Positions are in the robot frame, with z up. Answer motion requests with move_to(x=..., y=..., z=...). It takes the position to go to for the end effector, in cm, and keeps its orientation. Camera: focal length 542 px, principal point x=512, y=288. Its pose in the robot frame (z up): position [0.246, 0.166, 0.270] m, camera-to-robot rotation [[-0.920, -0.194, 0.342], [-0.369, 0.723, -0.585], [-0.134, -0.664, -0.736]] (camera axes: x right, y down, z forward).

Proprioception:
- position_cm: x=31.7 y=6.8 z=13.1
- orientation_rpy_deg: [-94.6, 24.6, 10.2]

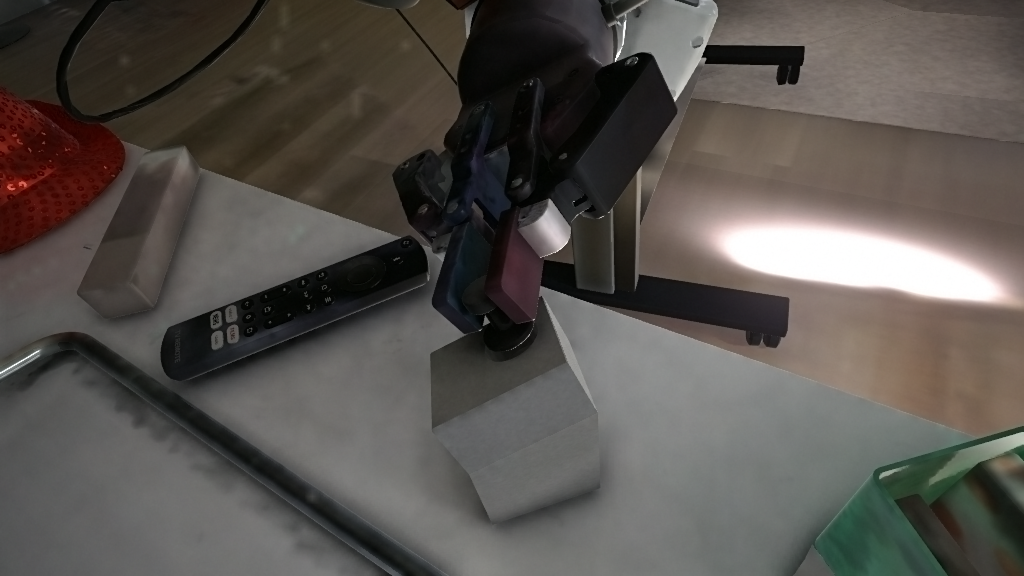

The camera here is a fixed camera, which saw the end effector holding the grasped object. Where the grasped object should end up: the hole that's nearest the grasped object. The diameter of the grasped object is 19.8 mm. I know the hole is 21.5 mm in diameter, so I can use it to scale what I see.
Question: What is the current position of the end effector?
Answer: x=31.7 y=6.8 z=13.1
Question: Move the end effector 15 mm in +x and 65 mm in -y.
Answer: move_to(x=33.2, y=0.3, z=13.1)
